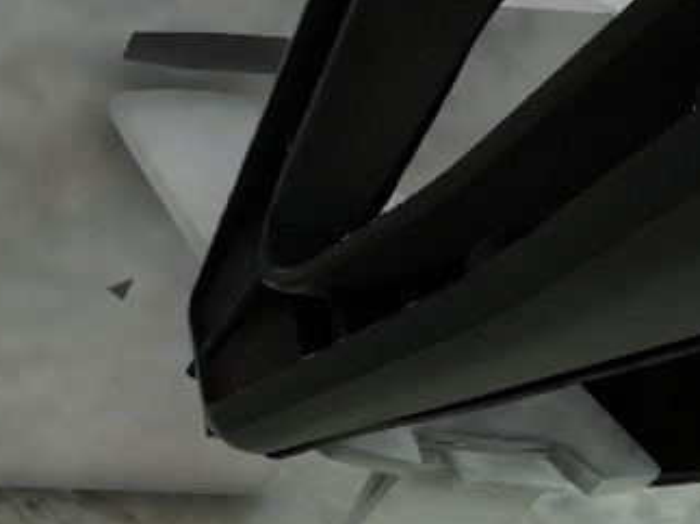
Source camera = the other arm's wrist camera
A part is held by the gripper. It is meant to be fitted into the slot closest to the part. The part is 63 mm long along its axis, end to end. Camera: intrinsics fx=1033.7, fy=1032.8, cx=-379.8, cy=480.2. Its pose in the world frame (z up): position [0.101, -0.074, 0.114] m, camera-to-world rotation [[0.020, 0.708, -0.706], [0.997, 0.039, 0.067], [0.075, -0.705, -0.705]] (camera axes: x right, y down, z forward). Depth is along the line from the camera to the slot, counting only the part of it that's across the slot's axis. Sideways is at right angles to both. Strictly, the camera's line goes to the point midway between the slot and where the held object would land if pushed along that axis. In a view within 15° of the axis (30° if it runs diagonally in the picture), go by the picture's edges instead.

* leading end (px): (208, 102)
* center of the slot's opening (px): (238, 53)
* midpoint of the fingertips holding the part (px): (406, 375)
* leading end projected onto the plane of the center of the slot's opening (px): (199, 92)
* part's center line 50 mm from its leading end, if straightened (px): (477, 381)
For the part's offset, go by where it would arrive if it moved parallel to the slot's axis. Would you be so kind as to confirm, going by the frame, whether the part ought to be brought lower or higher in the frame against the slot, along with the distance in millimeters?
Higher, 5.3 mm
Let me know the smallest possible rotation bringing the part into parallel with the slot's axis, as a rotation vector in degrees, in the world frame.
[0, 0, 5]
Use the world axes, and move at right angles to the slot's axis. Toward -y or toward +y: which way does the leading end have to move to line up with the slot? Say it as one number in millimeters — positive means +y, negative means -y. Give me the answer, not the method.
2.3
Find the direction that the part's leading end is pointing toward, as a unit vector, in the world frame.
[-1.00, 0.08, 0.00]
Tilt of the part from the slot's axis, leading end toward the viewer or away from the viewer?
away
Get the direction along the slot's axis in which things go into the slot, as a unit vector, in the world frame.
[-1.00, -0.01, 0.00]
